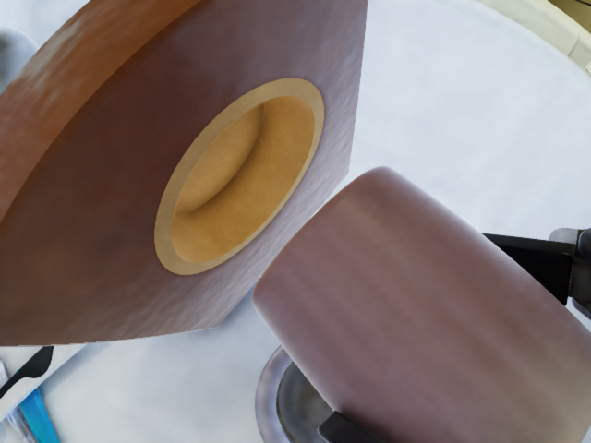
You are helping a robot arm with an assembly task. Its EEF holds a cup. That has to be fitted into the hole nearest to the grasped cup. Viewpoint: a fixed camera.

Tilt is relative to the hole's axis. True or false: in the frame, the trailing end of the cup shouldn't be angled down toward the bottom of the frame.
True

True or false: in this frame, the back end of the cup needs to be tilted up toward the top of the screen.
True

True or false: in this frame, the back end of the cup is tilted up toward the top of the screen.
False

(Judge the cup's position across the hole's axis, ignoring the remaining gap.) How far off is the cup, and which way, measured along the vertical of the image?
1.1 mm toward the top
